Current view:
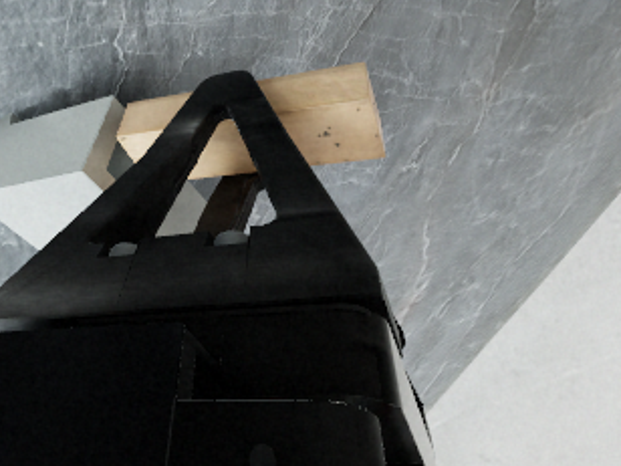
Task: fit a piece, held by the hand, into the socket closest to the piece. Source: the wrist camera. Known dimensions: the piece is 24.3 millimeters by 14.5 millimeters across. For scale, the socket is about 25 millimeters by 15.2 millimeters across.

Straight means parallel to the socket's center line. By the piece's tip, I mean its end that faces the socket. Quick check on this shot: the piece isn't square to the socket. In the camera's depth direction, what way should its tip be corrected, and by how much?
Away from the camera, 7°
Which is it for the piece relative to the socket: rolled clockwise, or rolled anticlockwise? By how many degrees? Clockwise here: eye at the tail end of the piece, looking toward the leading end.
0 degrees
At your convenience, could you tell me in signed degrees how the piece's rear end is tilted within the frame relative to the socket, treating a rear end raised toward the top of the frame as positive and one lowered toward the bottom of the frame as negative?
-4°
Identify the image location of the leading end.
(138, 143)
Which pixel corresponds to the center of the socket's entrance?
(135, 172)
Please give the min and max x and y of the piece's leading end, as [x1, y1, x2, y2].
[114, 102, 158, 184]
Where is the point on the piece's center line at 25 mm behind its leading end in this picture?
(208, 133)
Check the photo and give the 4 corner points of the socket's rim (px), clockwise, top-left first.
(121, 130), (161, 174), (150, 214), (105, 169)
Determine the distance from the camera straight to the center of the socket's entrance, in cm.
16.6 cm
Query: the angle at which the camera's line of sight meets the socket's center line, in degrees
53 degrees
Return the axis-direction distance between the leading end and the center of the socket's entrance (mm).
3.0 mm
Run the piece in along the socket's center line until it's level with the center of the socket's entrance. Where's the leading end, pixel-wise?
(131, 145)
